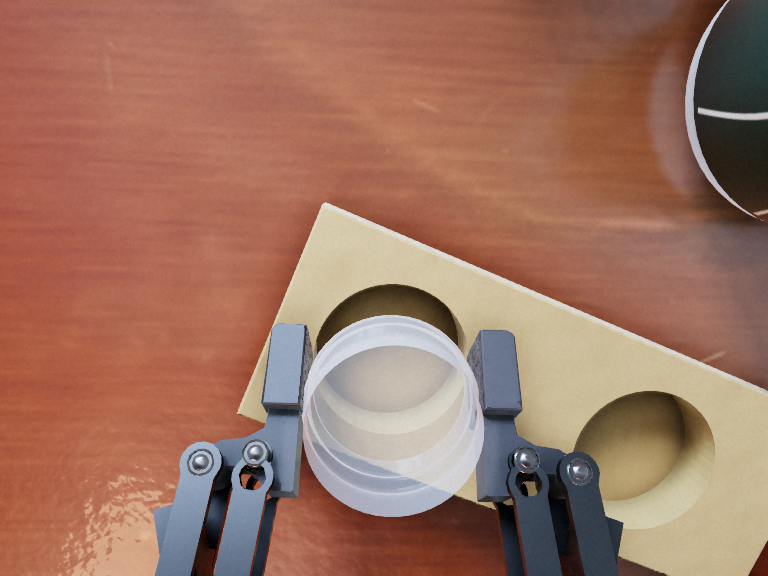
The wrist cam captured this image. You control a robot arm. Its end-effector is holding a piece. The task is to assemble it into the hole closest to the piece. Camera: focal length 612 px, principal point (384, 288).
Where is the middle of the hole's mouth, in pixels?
(391, 360)
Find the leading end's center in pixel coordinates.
(389, 389)
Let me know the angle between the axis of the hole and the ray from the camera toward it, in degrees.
16.8 deg
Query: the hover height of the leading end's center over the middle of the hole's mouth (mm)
12 mm
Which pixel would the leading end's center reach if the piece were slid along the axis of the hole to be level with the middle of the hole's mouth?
(386, 374)
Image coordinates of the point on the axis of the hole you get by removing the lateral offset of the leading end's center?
(394, 375)
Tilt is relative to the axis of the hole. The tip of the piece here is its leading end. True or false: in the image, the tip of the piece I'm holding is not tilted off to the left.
True
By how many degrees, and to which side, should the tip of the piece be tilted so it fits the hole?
1.7° to the left
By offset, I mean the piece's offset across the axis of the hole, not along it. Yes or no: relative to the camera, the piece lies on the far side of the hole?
Yes
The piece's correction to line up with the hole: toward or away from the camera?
Toward
